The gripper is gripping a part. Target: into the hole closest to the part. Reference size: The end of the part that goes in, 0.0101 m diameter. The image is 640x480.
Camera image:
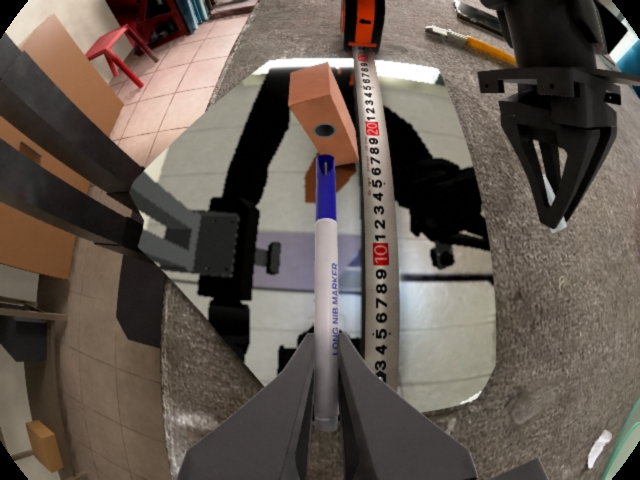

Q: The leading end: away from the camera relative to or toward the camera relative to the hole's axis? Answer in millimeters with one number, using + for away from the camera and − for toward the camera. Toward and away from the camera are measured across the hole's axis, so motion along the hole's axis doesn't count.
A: 4

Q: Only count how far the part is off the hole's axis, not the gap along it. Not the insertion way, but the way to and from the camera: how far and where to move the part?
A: 4 mm closer to the camera

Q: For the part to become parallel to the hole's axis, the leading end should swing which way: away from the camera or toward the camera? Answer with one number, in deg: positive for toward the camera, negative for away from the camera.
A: 6

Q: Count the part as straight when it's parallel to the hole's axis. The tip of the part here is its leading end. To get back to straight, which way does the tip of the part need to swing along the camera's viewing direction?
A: Toward the camera

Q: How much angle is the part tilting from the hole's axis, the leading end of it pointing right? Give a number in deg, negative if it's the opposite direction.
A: 1

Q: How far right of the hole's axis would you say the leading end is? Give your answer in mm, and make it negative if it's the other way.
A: 0
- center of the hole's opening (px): (324, 130)
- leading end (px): (325, 159)
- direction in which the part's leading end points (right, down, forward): [0.00, -0.93, 0.36]
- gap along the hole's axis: 18 mm
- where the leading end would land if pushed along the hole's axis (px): (324, 134)
